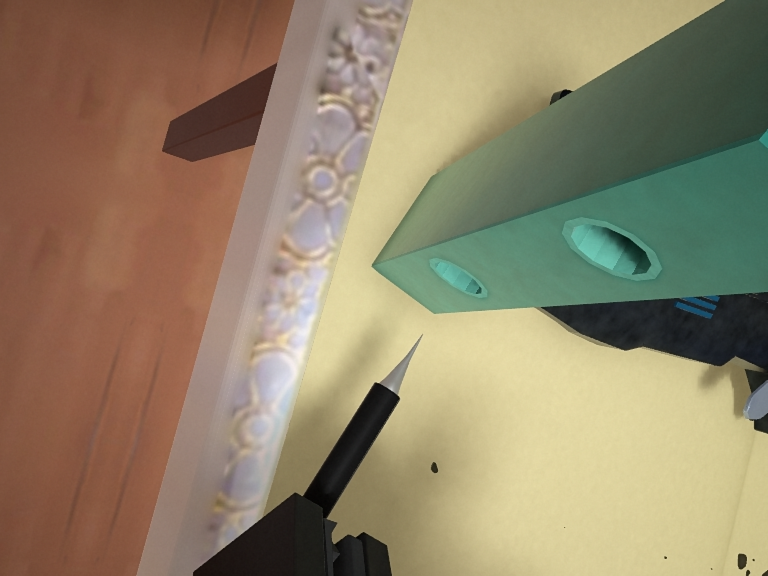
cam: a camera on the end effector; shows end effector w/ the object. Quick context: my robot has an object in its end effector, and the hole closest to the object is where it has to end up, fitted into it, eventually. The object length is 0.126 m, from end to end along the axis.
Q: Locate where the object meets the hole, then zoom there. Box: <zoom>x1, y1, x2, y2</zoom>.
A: <zoom>250, 250, 510, 510</zoom>
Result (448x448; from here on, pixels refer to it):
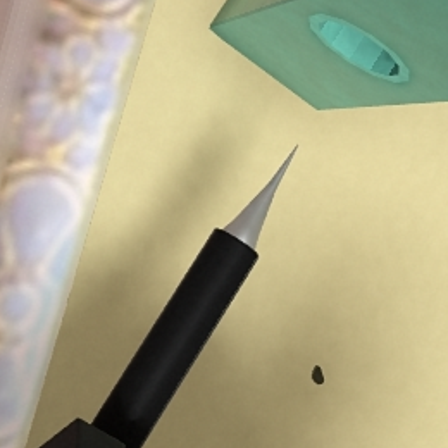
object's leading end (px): (298, 144)
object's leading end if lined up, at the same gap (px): (295, 148)
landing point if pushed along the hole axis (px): (362, 42)
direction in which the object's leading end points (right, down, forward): [0.53, -0.81, 0.23]
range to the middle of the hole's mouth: 14.7 cm

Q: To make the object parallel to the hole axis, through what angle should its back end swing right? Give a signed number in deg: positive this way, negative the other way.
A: 0

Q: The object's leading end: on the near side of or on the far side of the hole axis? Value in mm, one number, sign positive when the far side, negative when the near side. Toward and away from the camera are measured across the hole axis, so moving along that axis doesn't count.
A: -3.1

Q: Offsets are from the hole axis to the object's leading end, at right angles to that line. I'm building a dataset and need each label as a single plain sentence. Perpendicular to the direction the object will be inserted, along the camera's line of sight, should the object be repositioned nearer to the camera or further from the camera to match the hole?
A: It should be repositioned further from the camera.
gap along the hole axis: 15.5 mm

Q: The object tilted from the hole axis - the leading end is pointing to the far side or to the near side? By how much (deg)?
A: 0 degrees
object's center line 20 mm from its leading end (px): (211, 284)
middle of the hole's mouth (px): (358, 48)
